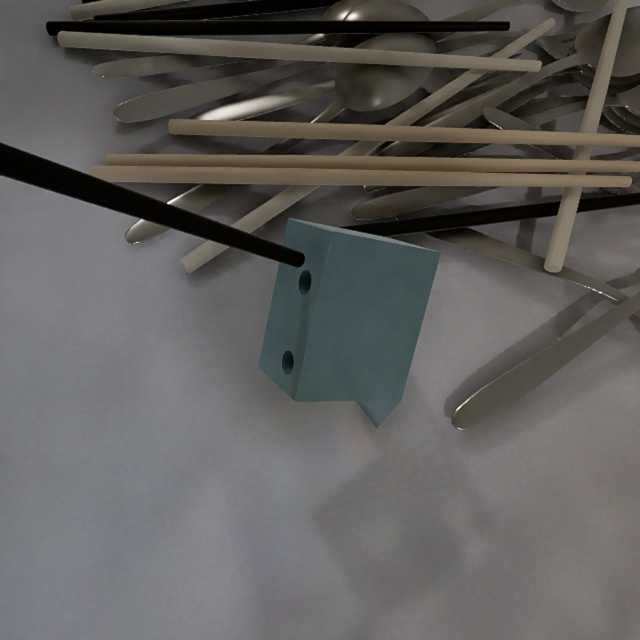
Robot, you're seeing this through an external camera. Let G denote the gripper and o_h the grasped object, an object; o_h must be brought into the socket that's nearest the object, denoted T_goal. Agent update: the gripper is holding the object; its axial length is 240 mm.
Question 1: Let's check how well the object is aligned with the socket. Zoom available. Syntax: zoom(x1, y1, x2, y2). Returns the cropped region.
zoom(180, 170, 340, 330)
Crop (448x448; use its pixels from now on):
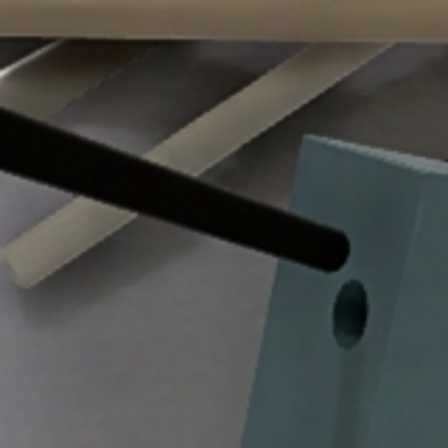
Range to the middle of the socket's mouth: 15.0 cm
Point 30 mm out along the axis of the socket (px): [66, 277]
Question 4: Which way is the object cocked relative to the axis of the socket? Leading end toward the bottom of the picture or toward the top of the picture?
Down
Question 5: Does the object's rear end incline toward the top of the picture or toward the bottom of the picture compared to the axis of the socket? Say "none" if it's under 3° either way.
Up
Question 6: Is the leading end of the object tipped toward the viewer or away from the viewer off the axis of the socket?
Away
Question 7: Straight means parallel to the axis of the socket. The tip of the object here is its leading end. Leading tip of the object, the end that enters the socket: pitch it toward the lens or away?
Toward the lens
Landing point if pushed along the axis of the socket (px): [366, 257]
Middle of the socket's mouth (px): [349, 314]
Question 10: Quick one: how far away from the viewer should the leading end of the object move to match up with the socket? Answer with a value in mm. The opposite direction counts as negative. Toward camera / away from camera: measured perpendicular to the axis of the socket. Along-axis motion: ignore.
2
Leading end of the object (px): [339, 253]
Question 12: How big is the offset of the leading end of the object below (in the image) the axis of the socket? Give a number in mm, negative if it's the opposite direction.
-6
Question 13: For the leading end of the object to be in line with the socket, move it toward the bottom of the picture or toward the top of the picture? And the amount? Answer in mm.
6 mm down
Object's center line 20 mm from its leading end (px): [173, 197]
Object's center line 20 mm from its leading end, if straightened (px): [152, 224]
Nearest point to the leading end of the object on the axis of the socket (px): [323, 310]
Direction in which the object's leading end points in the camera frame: [0.73, 0.18, 0.66]
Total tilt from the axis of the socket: 12°
